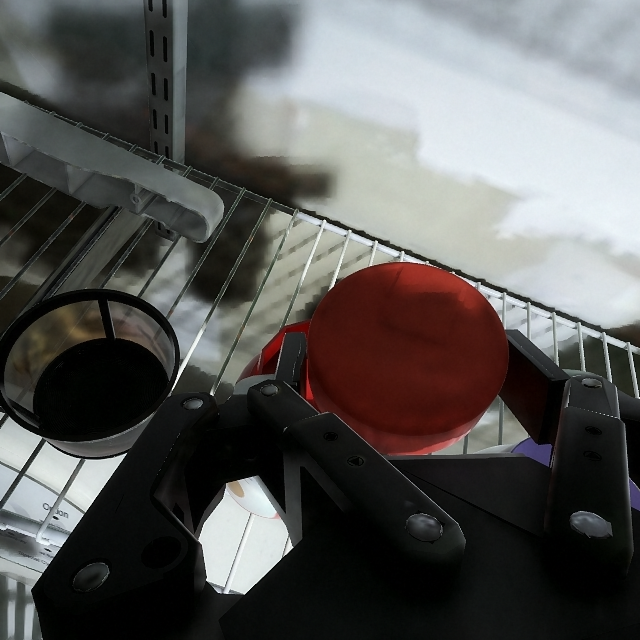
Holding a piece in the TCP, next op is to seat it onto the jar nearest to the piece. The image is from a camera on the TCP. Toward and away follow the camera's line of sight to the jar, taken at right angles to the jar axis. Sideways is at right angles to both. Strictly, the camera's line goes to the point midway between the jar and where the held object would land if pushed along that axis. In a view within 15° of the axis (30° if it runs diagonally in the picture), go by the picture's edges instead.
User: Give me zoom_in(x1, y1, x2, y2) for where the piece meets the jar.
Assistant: zoom_in(180, 180, 540, 540)
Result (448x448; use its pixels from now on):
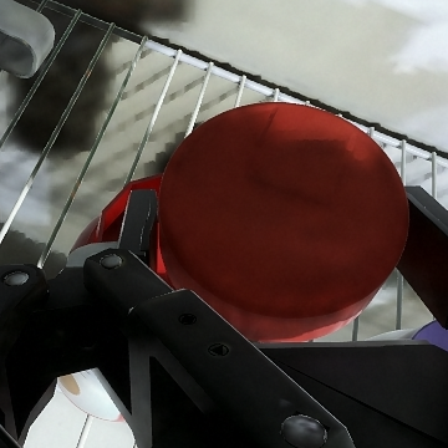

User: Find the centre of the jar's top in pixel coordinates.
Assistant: (185, 246)

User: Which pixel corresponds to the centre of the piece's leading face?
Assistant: (271, 233)

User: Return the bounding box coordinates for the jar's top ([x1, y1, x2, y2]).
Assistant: [97, 172, 267, 333]

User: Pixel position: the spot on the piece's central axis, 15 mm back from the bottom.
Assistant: (278, 208)

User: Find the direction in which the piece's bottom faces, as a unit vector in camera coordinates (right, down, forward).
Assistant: [0.03, 0.52, 0.85]

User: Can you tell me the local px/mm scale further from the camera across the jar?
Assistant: 2.7

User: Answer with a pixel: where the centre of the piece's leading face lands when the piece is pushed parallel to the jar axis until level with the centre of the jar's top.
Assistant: (239, 270)

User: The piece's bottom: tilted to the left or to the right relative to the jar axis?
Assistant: right

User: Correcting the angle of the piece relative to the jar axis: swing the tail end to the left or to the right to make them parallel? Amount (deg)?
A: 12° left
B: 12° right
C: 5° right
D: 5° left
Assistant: B

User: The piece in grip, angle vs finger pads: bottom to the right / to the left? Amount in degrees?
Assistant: right, 1°

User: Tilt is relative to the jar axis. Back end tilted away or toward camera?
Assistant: toward

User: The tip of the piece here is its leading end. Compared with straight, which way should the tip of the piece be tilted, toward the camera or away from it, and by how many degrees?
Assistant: Toward the camera, 11°

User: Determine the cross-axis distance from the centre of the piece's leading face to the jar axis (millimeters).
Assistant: 19.2 mm
